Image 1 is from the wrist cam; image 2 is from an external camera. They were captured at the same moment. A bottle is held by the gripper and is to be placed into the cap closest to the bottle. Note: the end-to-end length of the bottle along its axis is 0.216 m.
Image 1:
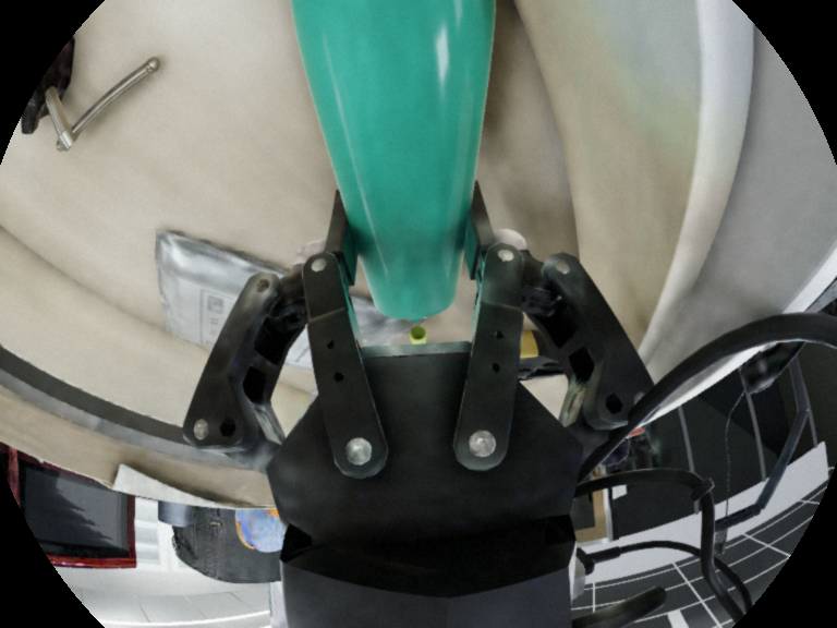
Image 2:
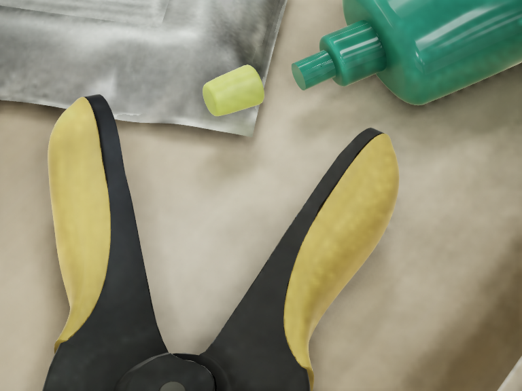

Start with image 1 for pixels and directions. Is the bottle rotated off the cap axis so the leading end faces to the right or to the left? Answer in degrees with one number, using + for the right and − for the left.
-1
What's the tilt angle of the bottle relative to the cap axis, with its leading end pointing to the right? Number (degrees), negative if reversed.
-1
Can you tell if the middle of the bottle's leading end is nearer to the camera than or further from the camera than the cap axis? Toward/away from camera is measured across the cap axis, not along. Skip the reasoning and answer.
further
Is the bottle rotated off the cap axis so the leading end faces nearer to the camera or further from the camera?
further
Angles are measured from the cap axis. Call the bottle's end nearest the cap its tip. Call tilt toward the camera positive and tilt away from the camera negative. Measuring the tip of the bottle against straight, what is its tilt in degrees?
-6°
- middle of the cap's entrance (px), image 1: x=418, y=332
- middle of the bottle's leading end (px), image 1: x=415, y=316
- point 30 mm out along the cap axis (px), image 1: x=415, y=309
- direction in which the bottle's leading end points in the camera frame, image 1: [0.02, 0.43, 0.90]
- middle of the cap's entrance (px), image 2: x=255, y=83
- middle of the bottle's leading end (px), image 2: x=298, y=76
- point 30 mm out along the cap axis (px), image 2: x=345, y=51
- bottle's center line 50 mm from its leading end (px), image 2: x=444, y=13
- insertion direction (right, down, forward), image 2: [-0.88, 0.35, -0.34]
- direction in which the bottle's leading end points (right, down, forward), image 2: [-0.88, 0.40, -0.24]
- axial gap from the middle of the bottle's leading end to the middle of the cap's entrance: 1.46 cm
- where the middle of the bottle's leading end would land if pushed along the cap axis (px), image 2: x=254, y=93
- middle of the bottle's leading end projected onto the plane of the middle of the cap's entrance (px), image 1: x=417, y=327
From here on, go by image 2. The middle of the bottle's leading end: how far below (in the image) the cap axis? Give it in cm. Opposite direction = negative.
+0.24
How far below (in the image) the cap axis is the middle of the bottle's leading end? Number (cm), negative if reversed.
+0.24
